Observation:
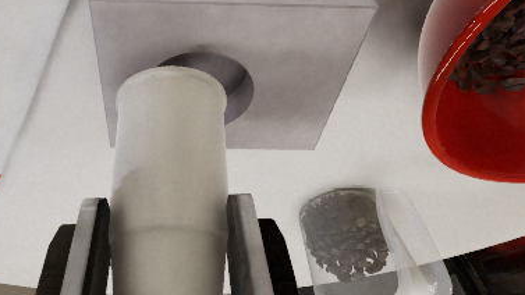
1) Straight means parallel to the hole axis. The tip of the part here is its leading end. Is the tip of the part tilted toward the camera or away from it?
toward
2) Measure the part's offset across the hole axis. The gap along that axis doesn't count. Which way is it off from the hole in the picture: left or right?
Left
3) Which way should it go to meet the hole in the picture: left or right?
Right
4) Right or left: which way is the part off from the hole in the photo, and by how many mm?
Left, 11.8 mm
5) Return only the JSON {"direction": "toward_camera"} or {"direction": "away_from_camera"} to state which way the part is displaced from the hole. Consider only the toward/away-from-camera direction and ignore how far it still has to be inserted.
{"direction": "toward_camera"}
